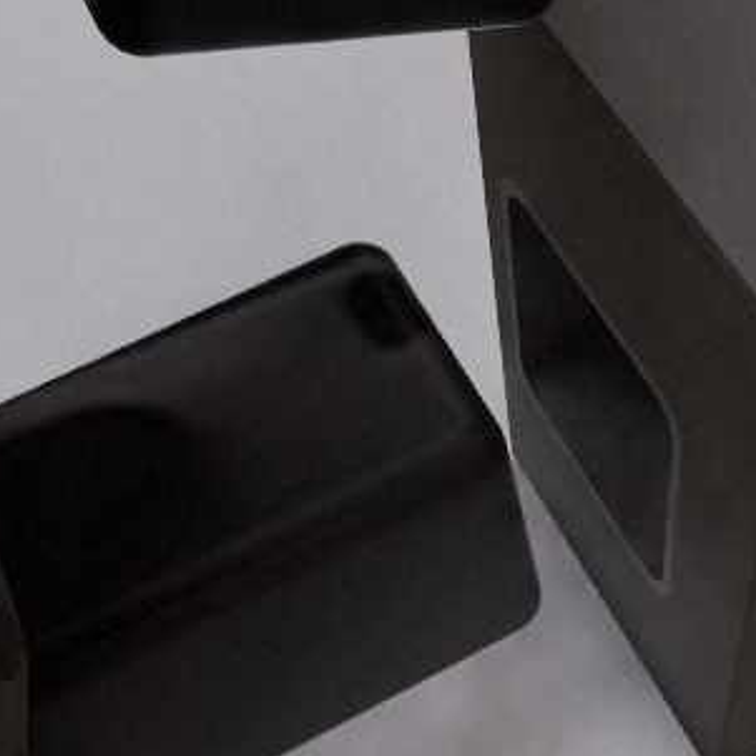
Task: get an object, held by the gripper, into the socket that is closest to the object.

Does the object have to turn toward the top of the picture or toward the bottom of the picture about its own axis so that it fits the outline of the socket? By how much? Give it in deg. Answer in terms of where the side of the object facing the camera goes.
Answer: 5° down

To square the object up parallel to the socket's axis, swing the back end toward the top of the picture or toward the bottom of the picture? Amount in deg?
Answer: 1° up

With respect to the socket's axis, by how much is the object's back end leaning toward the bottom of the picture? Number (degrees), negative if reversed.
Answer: 1

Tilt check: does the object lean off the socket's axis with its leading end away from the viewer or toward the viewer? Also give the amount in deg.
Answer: 2° toward

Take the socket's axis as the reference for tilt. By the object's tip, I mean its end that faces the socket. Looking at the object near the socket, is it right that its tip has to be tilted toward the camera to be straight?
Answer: No

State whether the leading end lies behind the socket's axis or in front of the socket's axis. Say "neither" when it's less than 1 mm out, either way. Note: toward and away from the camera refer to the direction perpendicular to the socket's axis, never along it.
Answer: In front

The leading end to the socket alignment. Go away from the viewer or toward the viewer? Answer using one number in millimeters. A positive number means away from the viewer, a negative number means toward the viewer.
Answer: 12.3

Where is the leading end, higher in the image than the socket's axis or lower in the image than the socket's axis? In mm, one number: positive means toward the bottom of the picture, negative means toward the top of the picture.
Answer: -3.8

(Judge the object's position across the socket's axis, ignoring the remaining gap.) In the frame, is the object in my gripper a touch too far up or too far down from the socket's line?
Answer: up

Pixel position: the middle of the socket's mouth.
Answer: (587, 396)

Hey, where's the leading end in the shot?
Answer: (466, 426)

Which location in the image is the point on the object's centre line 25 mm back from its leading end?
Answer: (308, 505)

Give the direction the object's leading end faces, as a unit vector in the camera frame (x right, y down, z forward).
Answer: [0.88, -0.44, 0.19]

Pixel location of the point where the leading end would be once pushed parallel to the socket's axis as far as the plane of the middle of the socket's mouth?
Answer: (594, 364)

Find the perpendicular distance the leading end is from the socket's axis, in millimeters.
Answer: 12.9
